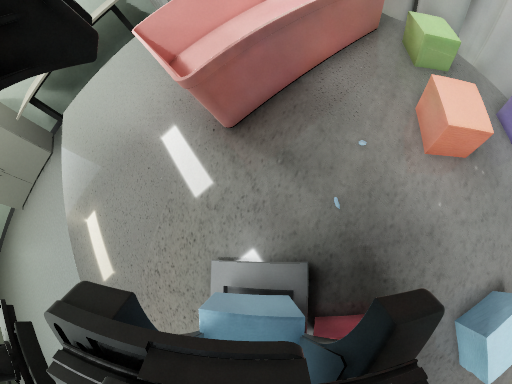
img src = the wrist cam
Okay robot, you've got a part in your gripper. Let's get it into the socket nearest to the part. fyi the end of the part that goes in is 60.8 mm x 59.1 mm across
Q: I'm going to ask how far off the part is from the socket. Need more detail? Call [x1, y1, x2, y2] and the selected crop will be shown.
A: [180, 234, 330, 384]
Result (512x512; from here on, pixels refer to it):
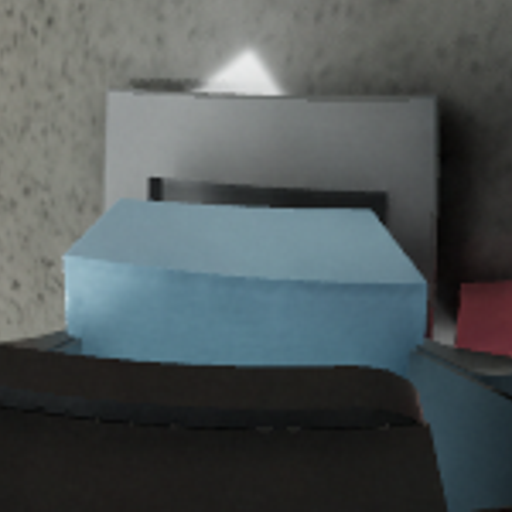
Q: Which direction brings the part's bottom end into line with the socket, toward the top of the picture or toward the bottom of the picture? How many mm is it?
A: 0.3 mm down
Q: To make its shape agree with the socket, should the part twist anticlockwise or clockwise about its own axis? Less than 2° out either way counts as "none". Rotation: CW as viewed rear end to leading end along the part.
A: none
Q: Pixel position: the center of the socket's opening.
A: [260, 299]
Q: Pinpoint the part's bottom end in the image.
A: [241, 318]
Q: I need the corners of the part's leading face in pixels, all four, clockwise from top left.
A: [119, 197], [372, 207], [359, 421], [116, 412]
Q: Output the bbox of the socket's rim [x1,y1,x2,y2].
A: [147, 176, 388, 414]
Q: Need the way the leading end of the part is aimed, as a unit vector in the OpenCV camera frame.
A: [-0.01, 0.27, 0.96]
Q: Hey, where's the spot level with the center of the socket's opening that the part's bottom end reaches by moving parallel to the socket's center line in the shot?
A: [262, 298]
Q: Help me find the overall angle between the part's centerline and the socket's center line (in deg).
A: 16.4
